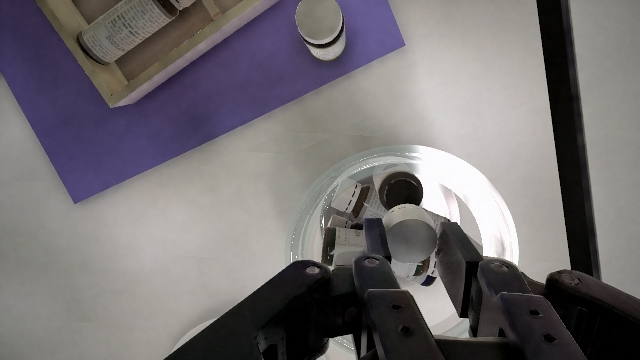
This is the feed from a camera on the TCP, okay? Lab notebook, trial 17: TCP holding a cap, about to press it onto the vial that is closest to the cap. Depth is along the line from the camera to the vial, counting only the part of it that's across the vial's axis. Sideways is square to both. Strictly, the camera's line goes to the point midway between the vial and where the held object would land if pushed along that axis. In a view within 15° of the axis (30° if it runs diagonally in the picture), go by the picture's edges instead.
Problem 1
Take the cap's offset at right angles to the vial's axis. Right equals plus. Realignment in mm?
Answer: 5 mm
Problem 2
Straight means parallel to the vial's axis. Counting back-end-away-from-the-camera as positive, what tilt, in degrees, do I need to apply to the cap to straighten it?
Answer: -11 degrees
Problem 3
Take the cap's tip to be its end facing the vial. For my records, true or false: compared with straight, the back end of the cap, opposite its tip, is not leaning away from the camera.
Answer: False
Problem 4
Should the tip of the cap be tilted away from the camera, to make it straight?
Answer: Yes
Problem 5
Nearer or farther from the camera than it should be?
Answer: farther
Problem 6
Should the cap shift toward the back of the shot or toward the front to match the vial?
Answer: Toward the front
